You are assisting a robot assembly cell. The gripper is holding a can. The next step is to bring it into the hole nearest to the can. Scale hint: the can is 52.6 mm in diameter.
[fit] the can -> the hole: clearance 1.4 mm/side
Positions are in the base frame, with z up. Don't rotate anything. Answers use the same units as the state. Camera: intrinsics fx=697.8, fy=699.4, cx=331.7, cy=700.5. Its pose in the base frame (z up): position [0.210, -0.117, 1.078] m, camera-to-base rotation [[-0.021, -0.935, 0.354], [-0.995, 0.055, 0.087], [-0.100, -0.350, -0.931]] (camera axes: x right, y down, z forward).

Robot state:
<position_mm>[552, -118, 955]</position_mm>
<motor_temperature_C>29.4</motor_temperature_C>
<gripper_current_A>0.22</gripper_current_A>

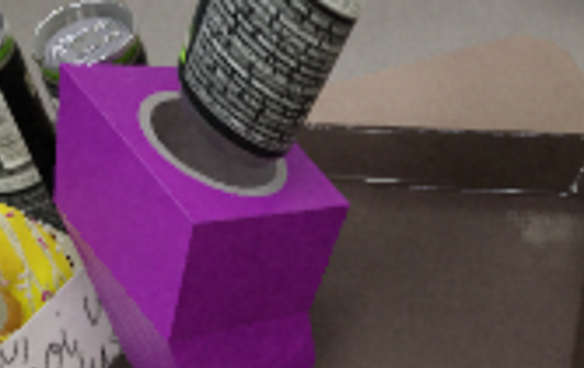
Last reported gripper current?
0.22 A

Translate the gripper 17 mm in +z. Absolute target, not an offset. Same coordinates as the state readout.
[552, -118, 972]
